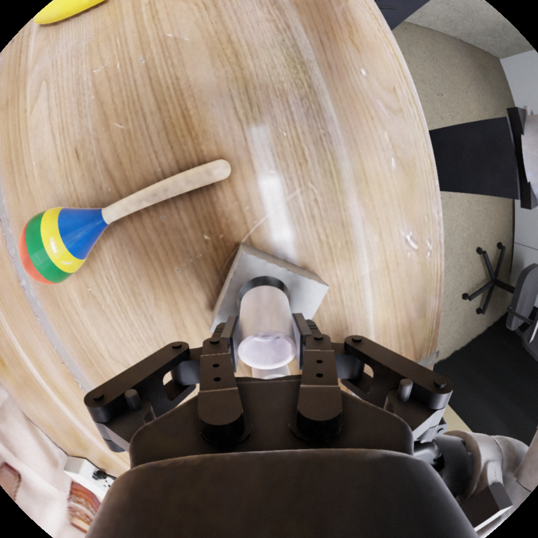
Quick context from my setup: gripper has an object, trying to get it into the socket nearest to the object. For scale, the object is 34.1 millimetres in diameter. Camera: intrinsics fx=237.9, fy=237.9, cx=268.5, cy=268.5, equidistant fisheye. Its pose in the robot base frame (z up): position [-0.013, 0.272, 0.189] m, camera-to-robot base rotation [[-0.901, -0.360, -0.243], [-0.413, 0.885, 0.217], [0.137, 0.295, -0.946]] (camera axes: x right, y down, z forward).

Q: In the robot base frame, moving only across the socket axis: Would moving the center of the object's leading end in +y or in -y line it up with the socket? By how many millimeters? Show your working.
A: Move right ≈ 0.2 mm, along [-0.79, -0.62, 0.00]
Move away from the camera ≈ 0.0 mm, along [-0.62, 0.79, 0.00]
y: 0.2 × -0.62 + 0.0 × 0.79 = -0.1 mm
Answer: 0.1 mm -y
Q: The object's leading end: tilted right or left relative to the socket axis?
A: right
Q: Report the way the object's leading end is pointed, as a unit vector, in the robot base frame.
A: [0.01, -0.23, -0.97]
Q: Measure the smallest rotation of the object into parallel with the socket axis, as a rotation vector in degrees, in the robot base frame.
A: [13, 1, 0]
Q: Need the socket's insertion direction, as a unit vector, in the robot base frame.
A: [0.00, 0.00, -1.00]
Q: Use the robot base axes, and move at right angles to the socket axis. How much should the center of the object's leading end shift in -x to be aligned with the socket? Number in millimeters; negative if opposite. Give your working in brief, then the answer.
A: Move right ≈ 0.2 mm, along [-0.79, -0.62, 0.00]
Move away from the camera ≈ 0.0 mm, along [-0.62, 0.79, 0.00]
x: 0.2 × -0.79 + 0.0 × -0.62 = -0.2 mm
Answer: 0.2
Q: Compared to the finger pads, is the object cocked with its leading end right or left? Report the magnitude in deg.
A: 1° left
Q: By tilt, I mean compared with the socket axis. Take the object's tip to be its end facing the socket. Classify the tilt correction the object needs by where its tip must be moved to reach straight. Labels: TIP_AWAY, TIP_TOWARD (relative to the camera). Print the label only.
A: TIP_AWAY
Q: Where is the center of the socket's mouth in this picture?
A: (264, 301)
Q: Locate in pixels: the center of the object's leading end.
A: (264, 305)
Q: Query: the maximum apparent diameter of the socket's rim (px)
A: 54
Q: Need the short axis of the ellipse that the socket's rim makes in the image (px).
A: 48
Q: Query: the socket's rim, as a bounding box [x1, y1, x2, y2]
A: [237, 276, 290, 324]
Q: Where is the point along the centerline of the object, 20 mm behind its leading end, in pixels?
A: (265, 324)
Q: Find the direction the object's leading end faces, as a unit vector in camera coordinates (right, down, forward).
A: [-0.05, -0.50, 0.87]
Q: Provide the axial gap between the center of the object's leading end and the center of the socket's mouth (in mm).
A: 5.5
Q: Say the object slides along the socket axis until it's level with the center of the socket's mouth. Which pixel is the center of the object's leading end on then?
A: (263, 301)
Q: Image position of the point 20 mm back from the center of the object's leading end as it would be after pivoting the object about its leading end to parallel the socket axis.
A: (268, 318)
